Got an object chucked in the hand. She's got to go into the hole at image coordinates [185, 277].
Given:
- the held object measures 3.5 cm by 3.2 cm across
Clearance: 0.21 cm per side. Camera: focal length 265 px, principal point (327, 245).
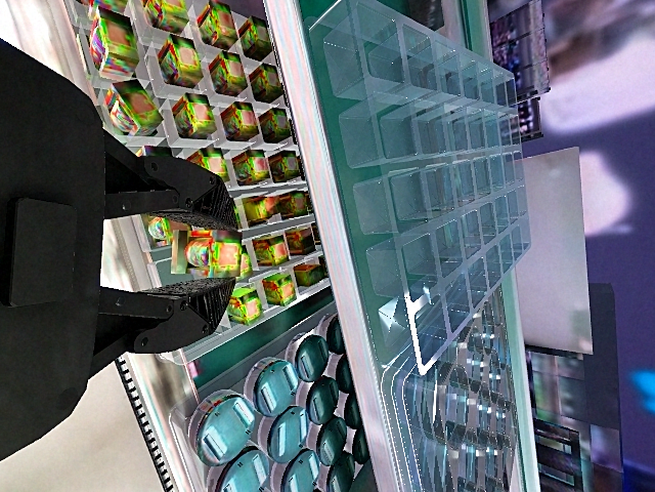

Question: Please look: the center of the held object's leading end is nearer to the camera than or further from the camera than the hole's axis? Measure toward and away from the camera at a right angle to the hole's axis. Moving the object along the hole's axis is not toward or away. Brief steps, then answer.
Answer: Leading end at (192, 251), hole at (185, 277)
Gap along the axis ≈ 36.2 mm
Pushed straight in, it lands at (176, 253)
Its miss has a component of 9.1 px nearer to the camera
Scale that way ≈ 1.19 px/mm
Offset = 9.1 / 1.19 = 7.6 mm
=> Nearer

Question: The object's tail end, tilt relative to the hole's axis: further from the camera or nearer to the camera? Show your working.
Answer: Leading end at (192, 251)
50 mm back along its center line: (227, 254)
If it were straight, that would be at (221, 248)
The difference has a component of 5.9 px further from the camera
At about 1.39 px/mm, that's 5.9 / 1.39 = 4.2 mm
Its tail end leans asin(4.2 / 50) = 5° that way, so its leading end points nearer to the camera
=> Further

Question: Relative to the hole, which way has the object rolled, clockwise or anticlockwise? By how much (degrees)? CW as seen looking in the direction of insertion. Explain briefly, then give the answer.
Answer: Across its leading end, its midline runs from (191, 267) to (193, 235)
Matched to the hole, that would run from (196, 267) to (188, 236)
So it's rolled about 16° clockwise
=> Clockwise, 16 degrees
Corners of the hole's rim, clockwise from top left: (154, 262), (201, 250), (212, 290), (167, 306)
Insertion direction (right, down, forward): [-0.74, 0.06, 0.67]
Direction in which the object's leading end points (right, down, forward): [-0.80, -0.02, 0.61]
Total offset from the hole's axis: 22.8 mm
